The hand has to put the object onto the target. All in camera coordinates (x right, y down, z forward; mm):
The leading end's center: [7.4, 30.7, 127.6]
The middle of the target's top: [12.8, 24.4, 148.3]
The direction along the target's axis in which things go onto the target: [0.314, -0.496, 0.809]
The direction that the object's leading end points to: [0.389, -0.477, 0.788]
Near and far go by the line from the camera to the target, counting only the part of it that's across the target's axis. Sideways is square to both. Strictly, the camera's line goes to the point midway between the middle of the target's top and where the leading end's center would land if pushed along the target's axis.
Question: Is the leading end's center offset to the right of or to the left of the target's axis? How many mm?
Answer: right, 0.1 mm

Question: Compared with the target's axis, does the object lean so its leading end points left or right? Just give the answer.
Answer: right

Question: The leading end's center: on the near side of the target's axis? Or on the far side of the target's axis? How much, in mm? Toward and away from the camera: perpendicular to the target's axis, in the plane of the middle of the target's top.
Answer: near side, 5.7 mm
